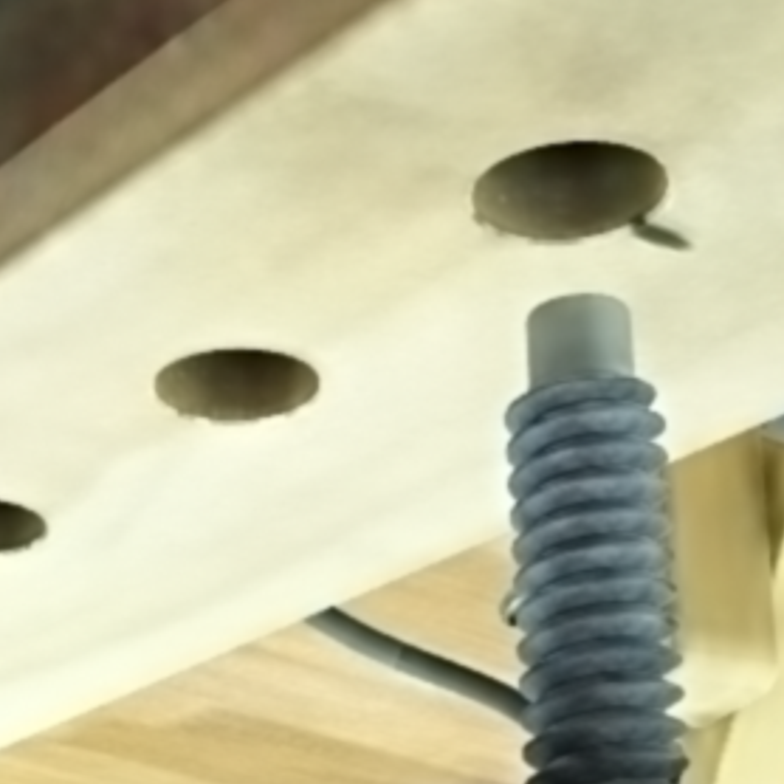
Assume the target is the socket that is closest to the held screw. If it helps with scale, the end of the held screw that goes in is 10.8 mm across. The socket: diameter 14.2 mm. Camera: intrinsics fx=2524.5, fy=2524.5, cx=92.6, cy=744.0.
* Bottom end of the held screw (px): [577, 311]
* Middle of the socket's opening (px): [569, 194]
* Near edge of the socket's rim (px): [566, 143]
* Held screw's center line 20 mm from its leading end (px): [594, 581]
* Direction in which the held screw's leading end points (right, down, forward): [-0.01, -0.97, 0.25]
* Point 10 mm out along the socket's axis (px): [576, 315]
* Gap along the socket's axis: 13 mm
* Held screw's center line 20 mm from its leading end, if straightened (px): [592, 574]
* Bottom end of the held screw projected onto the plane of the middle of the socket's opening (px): [568, 152]
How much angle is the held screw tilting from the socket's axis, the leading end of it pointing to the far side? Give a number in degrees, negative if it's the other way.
-4.0
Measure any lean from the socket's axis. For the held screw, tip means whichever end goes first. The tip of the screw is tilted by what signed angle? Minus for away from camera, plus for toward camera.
+4.0°
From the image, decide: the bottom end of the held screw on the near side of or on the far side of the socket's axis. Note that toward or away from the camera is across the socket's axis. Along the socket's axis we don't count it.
Near side
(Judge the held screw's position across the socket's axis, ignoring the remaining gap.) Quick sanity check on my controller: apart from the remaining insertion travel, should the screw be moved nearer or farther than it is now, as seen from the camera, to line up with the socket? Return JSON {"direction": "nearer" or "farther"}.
{"direction": "farther"}
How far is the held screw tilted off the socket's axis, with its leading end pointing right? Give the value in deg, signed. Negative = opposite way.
-0.2
